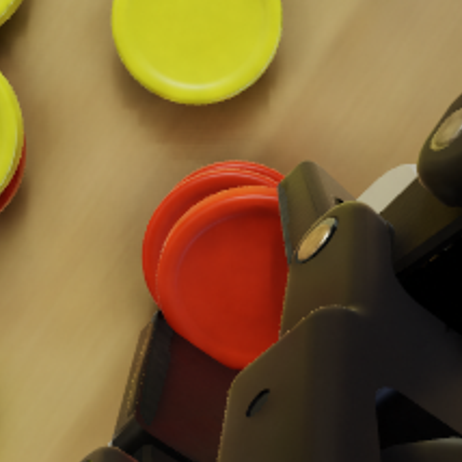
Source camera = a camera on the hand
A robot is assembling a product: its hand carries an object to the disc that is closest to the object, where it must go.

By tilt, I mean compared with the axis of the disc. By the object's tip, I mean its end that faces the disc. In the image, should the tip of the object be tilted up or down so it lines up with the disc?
down
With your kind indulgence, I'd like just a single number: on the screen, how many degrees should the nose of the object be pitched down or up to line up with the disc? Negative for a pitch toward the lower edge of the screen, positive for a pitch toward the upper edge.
-10.6°
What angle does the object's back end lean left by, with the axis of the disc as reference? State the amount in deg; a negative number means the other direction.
+0.9
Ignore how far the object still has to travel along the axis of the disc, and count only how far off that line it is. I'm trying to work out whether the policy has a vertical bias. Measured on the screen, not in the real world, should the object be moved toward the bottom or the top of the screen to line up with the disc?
Top
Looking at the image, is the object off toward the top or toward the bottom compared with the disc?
It's off toward the bottom of the image.
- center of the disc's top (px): (230, 260)
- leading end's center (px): (254, 275)
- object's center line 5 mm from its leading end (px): (255, 287)
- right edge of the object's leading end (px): (349, 273)
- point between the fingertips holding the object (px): (264, 283)
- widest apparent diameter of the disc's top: 179 px
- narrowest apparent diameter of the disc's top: 172 px
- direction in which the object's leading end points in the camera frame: [-0.08, -0.12, 0.99]
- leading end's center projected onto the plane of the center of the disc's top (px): (253, 264)
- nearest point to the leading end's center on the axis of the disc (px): (230, 270)
